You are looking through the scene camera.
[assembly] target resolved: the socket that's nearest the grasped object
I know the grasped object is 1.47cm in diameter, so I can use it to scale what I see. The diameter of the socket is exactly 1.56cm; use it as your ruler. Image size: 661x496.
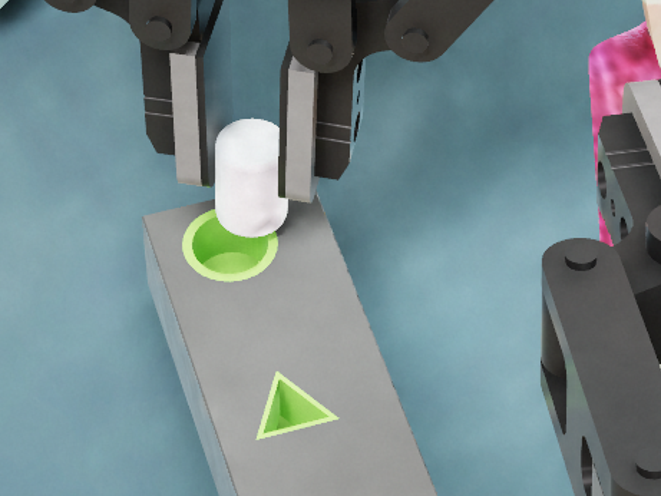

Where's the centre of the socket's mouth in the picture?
(230, 243)
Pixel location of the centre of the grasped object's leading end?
(251, 213)
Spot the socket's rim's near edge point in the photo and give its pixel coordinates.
(231, 273)
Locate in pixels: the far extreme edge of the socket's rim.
(228, 214)
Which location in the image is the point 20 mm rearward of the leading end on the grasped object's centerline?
(251, 145)
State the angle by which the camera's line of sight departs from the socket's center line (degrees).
39°
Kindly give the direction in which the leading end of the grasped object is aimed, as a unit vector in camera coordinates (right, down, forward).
[-0.02, 0.68, 0.73]
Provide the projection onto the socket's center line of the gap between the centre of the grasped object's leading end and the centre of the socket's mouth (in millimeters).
2.0 mm
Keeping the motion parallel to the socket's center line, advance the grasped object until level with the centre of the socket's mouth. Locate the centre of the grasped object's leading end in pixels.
(251, 220)
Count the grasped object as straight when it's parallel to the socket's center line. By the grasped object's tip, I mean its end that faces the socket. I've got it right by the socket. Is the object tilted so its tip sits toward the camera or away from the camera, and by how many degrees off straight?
Tip toward the camera, 4°
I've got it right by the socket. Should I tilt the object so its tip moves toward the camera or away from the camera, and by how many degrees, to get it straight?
Tip away from the camera, 4°
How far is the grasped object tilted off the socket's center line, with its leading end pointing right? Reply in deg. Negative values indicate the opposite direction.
-2
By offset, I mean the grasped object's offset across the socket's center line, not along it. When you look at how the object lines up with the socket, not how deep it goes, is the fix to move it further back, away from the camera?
No
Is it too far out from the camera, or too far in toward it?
Too far out from the camera, 6.0 mm.
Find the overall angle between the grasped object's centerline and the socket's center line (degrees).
4°
